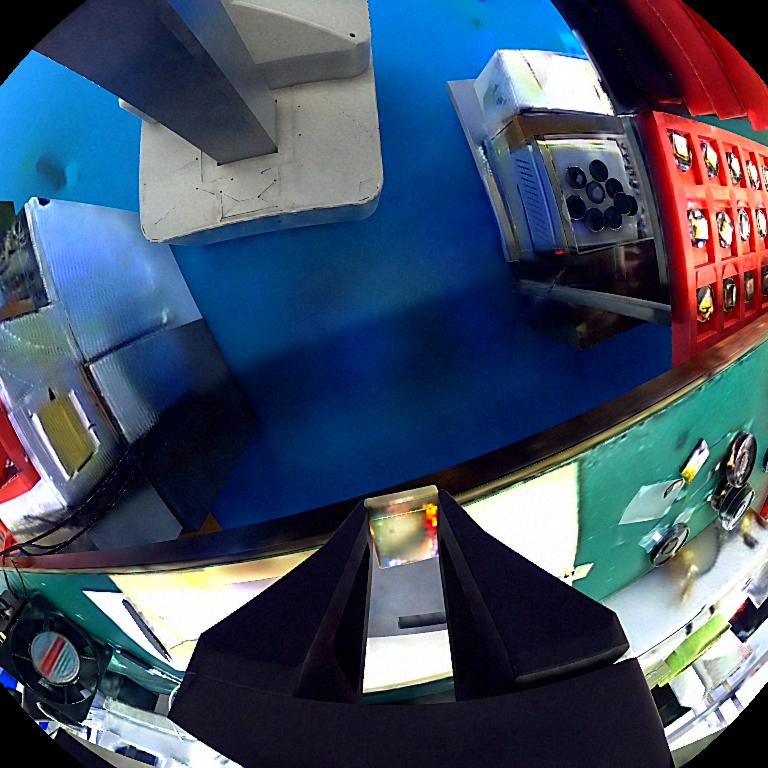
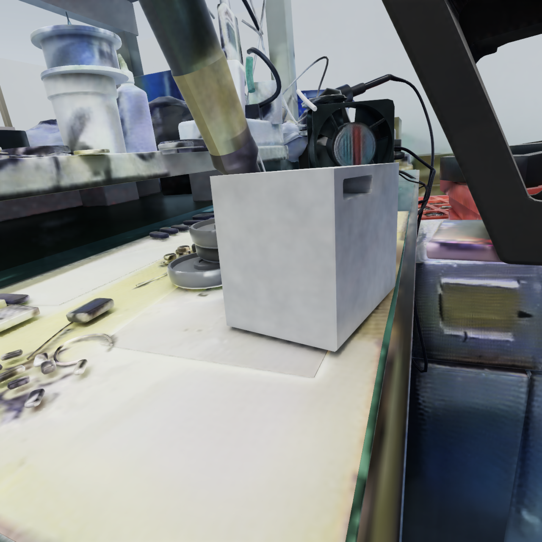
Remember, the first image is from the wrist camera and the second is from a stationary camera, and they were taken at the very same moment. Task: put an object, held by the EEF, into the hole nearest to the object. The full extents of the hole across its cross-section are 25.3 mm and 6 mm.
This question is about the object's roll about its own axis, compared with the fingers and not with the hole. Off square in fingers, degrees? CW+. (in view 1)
-11°
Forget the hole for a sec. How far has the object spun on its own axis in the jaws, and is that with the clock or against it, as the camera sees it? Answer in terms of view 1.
11 degrees against the clock
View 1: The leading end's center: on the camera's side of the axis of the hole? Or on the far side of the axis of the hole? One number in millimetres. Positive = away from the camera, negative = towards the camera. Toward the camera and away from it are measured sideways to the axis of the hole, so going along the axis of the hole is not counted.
16.0
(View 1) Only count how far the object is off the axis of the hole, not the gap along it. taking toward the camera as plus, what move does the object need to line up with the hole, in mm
+16.0 mm
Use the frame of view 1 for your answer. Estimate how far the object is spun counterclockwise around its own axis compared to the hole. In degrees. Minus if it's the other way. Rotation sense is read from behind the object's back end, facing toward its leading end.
8
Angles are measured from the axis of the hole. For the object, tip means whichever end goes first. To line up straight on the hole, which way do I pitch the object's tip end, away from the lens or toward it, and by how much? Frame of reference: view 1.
Toward the lens, 2°
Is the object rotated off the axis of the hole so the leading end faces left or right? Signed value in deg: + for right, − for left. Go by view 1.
0
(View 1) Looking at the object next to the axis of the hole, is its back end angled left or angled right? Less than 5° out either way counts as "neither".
neither
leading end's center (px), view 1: [409, 559]
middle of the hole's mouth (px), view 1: [430, 619]
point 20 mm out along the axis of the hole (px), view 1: [427, 592]
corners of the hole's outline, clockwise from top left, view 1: [397, 617], [461, 608], [463, 620], [398, 629]
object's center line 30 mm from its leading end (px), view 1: [402, 503]
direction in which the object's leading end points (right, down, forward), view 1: [0.13, 0.92, 0.36]
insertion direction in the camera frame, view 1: [0.14, 0.93, 0.33]
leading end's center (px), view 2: [433, 237]
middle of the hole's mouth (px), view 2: [359, 186]
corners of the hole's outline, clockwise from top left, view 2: [342, 179], [372, 174], [372, 192], [343, 200]
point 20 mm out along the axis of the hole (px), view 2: [428, 184]
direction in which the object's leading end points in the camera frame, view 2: [-0.83, -0.07, 0.56]
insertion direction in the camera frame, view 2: [-0.83, -0.10, 0.55]
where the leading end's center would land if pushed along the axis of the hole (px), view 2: [364, 234]
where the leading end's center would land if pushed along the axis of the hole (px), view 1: [414, 589]
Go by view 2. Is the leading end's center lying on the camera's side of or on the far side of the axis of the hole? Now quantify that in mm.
far side, 7.1 mm
